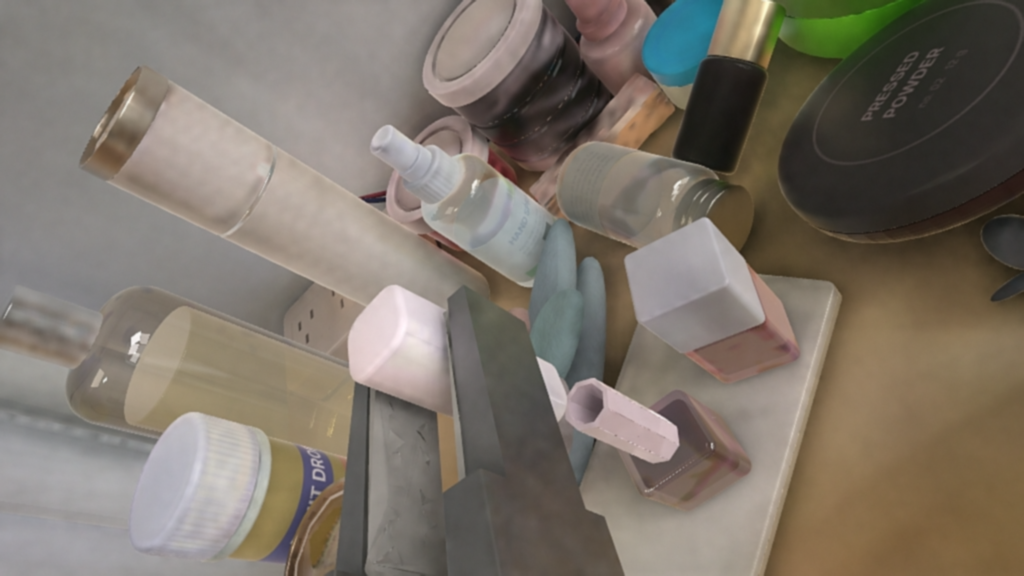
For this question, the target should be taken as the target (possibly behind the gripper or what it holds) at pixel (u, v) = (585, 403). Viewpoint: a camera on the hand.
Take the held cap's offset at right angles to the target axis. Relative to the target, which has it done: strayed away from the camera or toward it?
toward
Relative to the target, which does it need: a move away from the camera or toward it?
away
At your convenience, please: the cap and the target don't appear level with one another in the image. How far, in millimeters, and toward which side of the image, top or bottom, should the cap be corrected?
Toward the top, 4.9 mm
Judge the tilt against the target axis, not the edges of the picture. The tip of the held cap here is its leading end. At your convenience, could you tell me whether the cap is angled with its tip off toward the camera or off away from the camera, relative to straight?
Toward
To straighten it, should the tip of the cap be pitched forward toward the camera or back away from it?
The tip should be pitched back away from the camera.
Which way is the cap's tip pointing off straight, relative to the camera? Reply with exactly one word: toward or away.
toward
